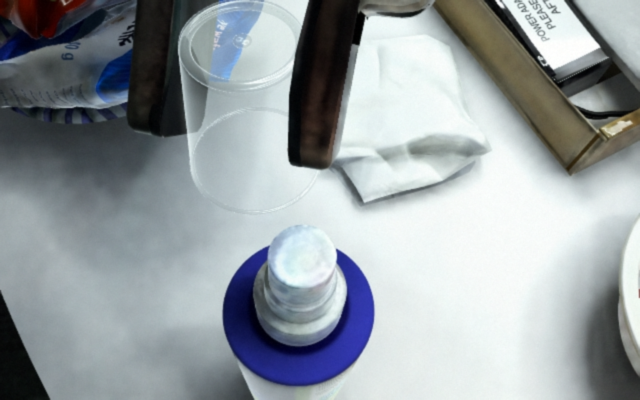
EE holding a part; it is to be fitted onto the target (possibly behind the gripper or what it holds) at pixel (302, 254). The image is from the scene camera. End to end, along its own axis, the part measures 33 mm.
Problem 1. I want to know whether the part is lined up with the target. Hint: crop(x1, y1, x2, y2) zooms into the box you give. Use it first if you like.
crop(80, 30, 430, 380)
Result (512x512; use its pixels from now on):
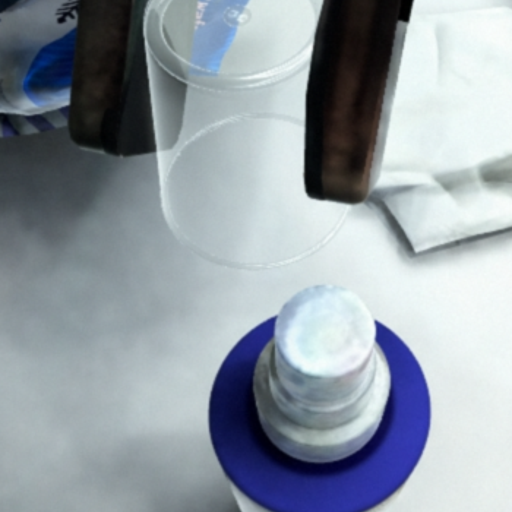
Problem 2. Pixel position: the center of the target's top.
(325, 328)
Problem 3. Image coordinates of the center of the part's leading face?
(258, 188)
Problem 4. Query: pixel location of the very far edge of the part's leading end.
(257, 115)
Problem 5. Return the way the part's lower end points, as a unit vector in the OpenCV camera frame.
[-0.02, 0.52, 0.85]
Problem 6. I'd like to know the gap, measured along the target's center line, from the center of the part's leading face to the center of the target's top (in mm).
33 mm
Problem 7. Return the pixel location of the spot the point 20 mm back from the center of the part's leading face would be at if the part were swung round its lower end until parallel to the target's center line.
(249, 108)
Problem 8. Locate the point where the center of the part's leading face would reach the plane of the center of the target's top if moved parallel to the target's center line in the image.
(268, 279)
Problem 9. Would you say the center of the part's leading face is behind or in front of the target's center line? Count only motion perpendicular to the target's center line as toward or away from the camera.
Behind
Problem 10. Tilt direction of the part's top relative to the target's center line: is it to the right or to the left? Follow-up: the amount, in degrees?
Left, 1°
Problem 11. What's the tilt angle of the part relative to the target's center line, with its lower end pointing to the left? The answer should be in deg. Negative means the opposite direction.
-1
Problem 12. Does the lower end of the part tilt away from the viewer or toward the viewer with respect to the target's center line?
Toward
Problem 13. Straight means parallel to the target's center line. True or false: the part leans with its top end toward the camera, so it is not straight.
False
